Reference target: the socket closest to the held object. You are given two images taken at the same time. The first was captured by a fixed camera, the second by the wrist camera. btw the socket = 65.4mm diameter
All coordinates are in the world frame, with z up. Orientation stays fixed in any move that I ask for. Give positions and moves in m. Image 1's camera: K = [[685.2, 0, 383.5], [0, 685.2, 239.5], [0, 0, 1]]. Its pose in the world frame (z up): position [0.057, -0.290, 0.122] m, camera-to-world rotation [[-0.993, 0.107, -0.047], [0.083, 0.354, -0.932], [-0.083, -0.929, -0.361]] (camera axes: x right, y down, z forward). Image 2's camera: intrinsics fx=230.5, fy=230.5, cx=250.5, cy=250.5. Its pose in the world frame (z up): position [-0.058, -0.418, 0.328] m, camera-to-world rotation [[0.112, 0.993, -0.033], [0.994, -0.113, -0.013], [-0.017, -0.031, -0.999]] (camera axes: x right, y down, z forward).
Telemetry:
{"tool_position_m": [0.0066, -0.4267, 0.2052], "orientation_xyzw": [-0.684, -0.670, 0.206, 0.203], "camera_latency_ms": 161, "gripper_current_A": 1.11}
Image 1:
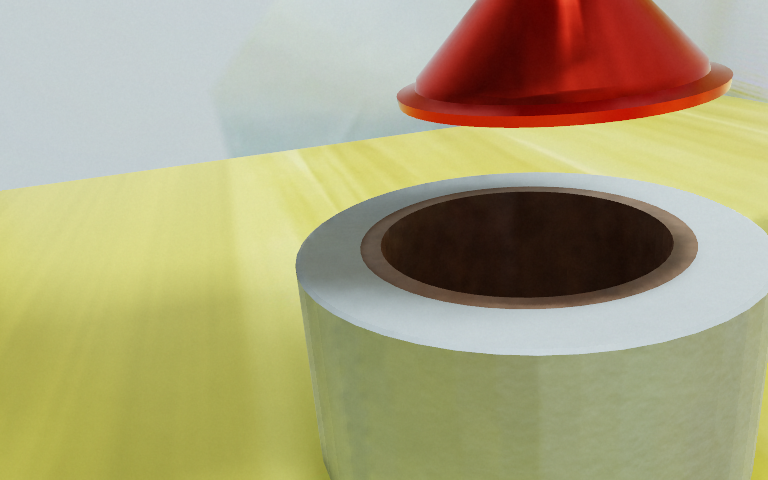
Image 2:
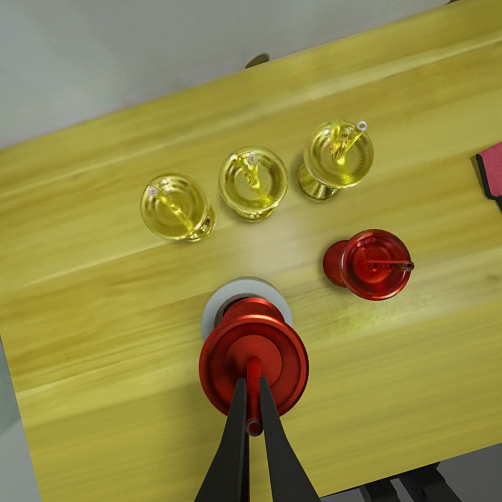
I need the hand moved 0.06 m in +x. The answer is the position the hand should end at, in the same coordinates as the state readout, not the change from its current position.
[0.0666, -0.4267, 0.2052]

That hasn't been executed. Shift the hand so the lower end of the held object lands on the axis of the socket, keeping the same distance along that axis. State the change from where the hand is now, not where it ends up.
[0.0052, -0.0081, 0.0000]
